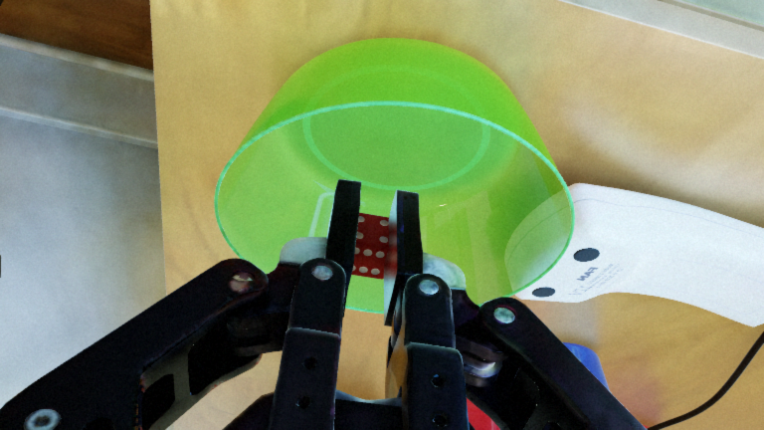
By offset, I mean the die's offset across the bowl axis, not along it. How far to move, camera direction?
6.2 mm away from the camera.
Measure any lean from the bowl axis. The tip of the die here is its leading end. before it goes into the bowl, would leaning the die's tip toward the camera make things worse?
no
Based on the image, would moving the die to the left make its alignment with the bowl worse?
Yes
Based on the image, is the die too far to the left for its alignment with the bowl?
Yes
